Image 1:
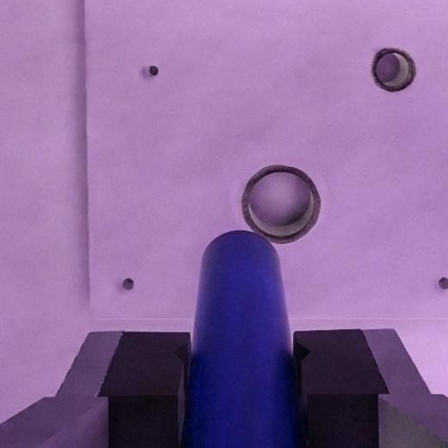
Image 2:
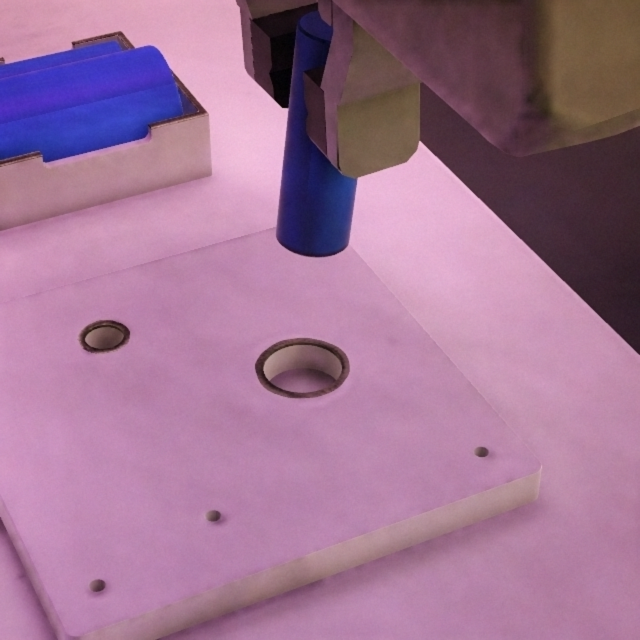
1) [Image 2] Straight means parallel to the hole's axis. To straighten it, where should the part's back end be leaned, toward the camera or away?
It should be leaned toward the camera.
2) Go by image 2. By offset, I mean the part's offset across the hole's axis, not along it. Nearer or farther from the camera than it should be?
nearer
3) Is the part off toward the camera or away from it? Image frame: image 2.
toward
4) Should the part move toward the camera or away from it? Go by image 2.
away
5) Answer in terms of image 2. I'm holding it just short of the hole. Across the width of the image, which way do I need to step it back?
To the left.
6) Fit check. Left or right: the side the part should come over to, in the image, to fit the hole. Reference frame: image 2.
Left
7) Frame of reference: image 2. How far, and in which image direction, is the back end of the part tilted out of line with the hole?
6° to the right
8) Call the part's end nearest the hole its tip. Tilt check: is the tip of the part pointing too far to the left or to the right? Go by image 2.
left
